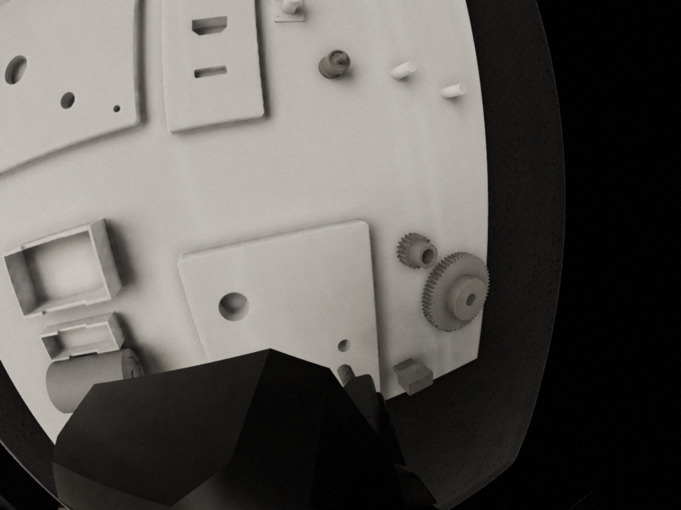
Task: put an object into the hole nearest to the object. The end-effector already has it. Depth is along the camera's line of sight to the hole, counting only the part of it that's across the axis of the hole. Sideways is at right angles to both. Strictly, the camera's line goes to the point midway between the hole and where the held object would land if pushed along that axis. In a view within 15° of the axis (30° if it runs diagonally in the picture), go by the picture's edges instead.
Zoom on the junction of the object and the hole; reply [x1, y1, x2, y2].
[280, 310, 380, 410]
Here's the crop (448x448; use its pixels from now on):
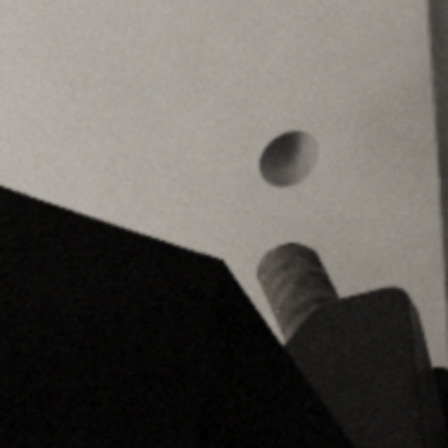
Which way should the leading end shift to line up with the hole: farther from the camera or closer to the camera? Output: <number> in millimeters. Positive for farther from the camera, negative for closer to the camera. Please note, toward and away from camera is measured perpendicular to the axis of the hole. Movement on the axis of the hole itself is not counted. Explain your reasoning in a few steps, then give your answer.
Leading end at x=287, y=266, hole at x=290, y=159
Gap along the axis ≈ 25.2 mm
Pushed straight in, it lands at x=219, y=164
Its miss has a component of 35.9 px closer to the camera
Scale that way ≈ 5.68 px/mm
Offset = 35.9 / 5.68 = 6.3 mm
So: 6.3
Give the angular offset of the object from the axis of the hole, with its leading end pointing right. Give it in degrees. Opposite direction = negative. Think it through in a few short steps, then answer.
Leading end at x=287, y=266
10 mm back along its center line: x=311, y=317
If it were straight, that would be at x=319, y=313
The difference has a component of 8.8 px left
At about 8.54 px/mm, that's 8.8 / 8.54 = 1.0 mm
Its back end leans asin(1.0 / 10) = 6° that way, so its leading end points right
So: 6
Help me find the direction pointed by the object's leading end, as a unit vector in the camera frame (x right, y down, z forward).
[-0.27, -0.29, 0.92]
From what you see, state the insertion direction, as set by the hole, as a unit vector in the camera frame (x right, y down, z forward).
[-0.36, -0.25, 0.90]
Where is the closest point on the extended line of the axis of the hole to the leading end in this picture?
x=365, y=257
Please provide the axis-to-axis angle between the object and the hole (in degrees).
6
